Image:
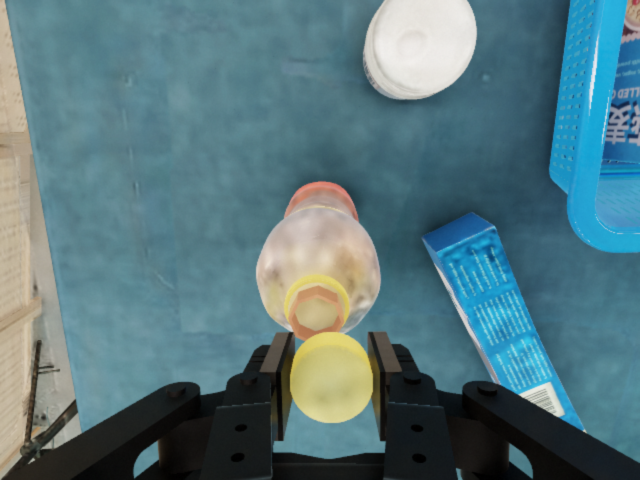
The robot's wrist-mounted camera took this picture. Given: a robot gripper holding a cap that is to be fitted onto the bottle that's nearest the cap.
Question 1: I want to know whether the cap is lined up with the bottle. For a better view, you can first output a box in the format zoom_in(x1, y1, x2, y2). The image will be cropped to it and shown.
zoom_in(230, 260, 400, 430)
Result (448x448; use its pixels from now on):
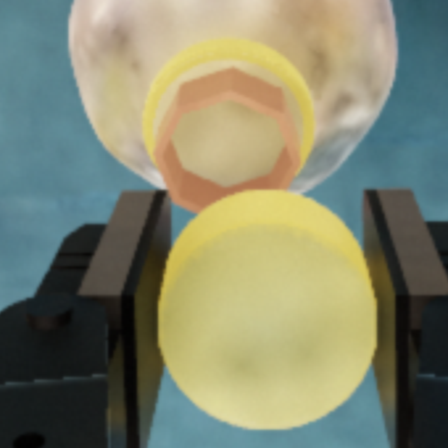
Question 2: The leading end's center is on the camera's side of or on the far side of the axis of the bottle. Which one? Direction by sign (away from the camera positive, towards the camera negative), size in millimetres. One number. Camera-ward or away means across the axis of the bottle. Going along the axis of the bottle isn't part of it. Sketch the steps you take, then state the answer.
Leading end at [266, 283], bottle at [227, 159]
Gap along the axis ≈ 22.2 mm
Pushed straight on, it lands at [264, 204]
Its miss has a component of 44.2 px away from the camera
Scale that way ≈ 5.48 px/mm
Offset = 44.2 / 5.48 = 8.1 mm
Final answer: 8.1
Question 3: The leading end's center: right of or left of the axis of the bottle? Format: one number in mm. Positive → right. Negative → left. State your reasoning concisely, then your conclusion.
Leading end at [266, 283], bottle at [227, 159]
Gap along the axis ≈ 22.2 mm
Pushed straight on, it lands at [264, 204]
Its miss has a component of 38.1 px right
Scale that way ≈ 6.11 px/mm
Offset = 38.1 / 6.11 = 6.2 mm
Final answer: 6.2
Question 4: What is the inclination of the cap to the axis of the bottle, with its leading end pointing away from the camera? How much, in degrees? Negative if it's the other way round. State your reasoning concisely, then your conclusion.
If it were straight, the cap would be seen about 34° from end-on
It's seen about 26° from end-on
Its rear end leans 34 - 26 = 8° towards the camera, so its leading end points away from the camera
Final answer: 8
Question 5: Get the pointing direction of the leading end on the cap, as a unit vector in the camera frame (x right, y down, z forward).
[0.01, -0.13, 0.99]
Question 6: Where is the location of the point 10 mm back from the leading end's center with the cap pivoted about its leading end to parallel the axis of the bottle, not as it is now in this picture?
[267, 327]
